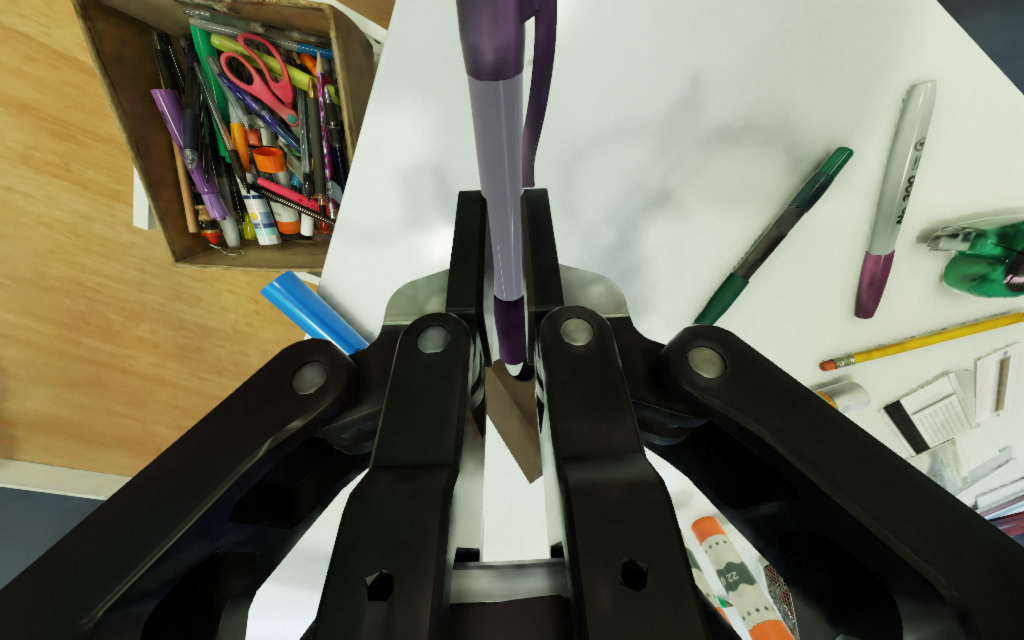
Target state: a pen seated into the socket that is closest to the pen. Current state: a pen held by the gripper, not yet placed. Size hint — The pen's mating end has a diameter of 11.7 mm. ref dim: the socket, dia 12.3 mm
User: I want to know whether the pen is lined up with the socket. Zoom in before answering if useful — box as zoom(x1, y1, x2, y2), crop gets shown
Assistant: zoom(470, 330, 570, 430)
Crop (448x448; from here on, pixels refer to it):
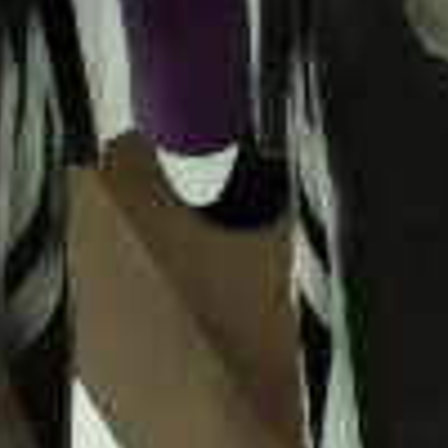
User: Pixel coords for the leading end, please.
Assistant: (199, 187)
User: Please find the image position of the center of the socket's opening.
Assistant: (237, 174)
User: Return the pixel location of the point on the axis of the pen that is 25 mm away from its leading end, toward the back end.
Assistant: (190, 43)
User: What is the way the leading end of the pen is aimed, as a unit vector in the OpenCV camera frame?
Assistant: [0.04, 0.62, 0.79]
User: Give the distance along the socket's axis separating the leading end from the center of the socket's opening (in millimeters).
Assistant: 2.8 mm
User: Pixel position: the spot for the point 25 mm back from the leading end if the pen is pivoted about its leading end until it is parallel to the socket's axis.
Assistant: (237, 40)
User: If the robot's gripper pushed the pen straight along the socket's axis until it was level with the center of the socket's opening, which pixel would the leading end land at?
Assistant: (196, 201)
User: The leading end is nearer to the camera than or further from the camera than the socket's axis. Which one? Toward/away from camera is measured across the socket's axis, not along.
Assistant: nearer
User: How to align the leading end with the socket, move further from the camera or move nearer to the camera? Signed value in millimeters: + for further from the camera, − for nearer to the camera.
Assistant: 4.3
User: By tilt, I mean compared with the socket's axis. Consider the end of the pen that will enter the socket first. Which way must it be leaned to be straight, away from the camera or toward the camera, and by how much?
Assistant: Toward the camera, 3°
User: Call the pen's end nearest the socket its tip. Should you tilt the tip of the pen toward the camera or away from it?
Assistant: toward
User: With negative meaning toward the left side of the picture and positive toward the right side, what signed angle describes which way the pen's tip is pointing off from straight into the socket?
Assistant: +9°
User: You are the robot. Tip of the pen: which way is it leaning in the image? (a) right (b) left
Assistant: a
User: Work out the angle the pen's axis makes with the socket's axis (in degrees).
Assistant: 9 deg
